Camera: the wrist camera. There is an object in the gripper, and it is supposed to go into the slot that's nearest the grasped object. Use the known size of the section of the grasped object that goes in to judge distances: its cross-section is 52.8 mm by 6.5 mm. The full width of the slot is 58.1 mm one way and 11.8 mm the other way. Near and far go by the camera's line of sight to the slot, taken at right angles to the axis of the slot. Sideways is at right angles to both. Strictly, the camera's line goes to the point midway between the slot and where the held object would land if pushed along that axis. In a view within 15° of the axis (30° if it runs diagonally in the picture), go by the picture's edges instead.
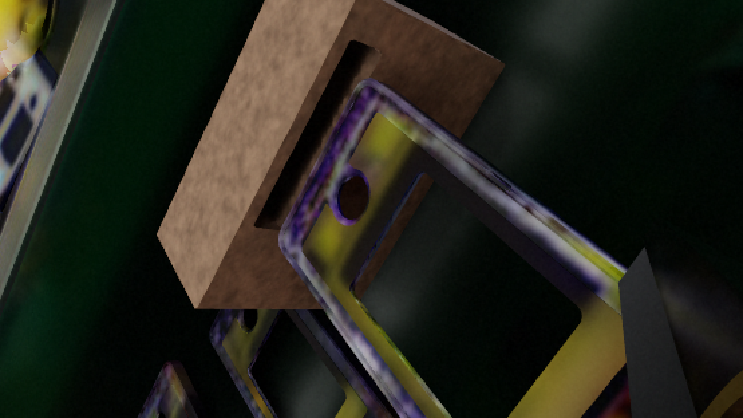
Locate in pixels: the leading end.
[324, 162]

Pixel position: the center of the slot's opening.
[316, 142]

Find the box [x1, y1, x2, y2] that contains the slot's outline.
[252, 38, 383, 231]

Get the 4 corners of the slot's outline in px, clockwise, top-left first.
[351, 38], [383, 51], [285, 231], [252, 227]

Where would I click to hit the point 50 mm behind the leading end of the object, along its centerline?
[441, 287]

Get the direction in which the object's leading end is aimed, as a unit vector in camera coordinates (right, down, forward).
[-0.51, -0.53, 0.68]

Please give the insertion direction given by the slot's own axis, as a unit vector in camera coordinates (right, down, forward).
[-0.51, -0.54, 0.67]

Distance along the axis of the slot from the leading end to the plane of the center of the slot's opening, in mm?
6 mm

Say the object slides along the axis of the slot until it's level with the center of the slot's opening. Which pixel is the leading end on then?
[313, 151]

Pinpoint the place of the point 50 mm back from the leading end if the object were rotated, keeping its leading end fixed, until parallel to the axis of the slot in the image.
[443, 287]

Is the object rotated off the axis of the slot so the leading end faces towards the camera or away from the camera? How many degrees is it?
Away, 0.7°

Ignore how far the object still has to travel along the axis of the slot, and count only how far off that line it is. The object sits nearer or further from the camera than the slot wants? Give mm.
Further, 2 mm.

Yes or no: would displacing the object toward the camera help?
Yes

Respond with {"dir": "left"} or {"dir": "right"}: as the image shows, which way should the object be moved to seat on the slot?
{"dir": "right"}

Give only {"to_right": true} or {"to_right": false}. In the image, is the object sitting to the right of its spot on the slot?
{"to_right": false}
